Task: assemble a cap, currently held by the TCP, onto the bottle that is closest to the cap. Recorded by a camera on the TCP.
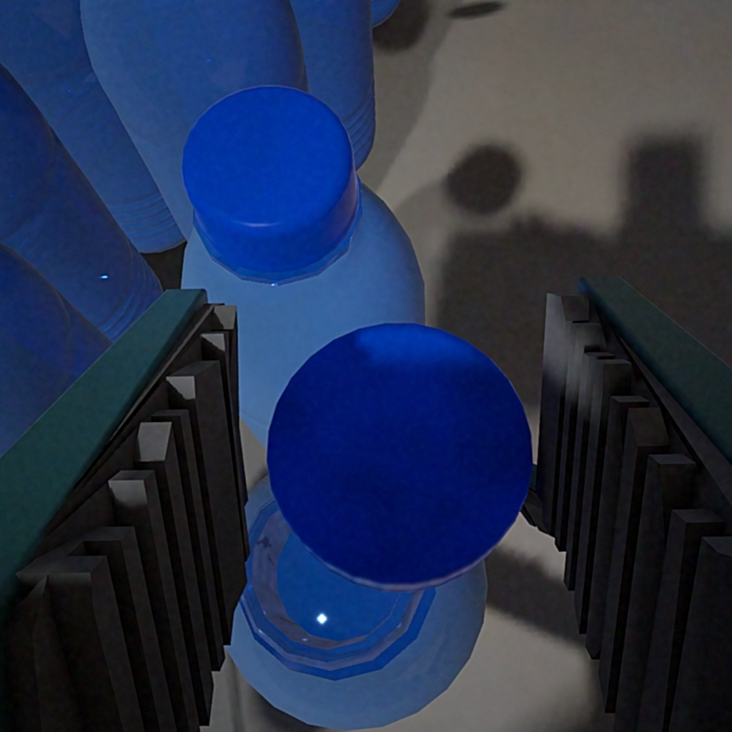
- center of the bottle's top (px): (328, 566)
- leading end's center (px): (398, 466)
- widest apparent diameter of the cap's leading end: 241 px
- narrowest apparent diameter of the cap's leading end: 237 px
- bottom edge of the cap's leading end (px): (400, 592)
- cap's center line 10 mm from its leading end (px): (398, 450)
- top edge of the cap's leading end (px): (396, 352)
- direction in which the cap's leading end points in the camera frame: [0.04, 0.31, 0.95]
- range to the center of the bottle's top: 10.6 cm
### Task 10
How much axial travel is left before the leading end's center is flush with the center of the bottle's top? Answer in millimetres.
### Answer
Can't tell exactly from nearly end-on: probably 9 to 21 mm. A look from the side would help.
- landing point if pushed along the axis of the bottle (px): (397, 485)
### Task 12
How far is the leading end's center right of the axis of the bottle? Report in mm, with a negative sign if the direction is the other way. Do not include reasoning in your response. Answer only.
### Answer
9.6
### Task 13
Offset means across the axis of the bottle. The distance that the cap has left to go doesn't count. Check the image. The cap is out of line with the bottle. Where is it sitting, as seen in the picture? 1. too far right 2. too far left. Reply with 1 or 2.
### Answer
1
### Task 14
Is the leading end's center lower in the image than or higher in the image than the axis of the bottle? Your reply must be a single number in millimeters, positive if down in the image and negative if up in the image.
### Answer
-10.8
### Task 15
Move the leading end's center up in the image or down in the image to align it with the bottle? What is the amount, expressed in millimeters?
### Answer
10.8 mm down
